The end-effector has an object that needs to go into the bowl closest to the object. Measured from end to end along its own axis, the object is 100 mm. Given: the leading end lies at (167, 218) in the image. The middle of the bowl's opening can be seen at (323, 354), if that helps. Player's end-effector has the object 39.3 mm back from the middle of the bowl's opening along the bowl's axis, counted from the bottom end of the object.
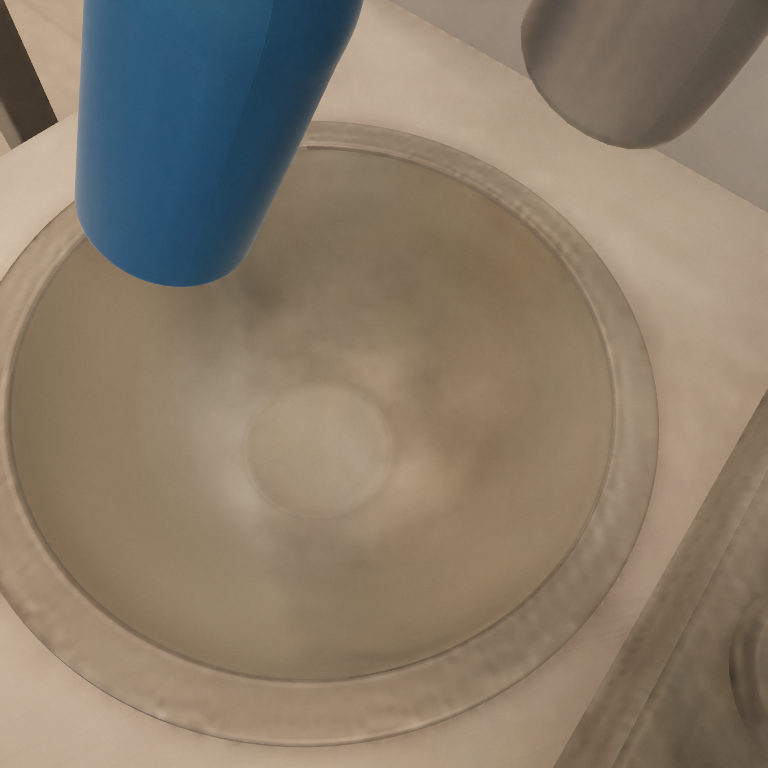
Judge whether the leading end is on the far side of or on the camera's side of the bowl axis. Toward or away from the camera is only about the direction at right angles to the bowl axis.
far side

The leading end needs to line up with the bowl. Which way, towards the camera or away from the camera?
towards

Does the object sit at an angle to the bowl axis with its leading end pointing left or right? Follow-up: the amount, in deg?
left, 20°

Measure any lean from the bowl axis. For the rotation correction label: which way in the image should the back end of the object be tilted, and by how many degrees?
Left, 20°

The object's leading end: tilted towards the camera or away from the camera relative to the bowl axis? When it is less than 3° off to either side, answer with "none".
away

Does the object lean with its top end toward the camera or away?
toward

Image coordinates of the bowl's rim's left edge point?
(6, 405)

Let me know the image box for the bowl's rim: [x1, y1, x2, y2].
[9, 144, 615, 677]

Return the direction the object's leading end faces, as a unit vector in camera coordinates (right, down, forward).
[-0.43, 0.37, 0.82]

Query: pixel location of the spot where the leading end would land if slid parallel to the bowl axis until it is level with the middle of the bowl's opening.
(203, 331)

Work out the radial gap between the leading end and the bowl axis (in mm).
29.3 mm
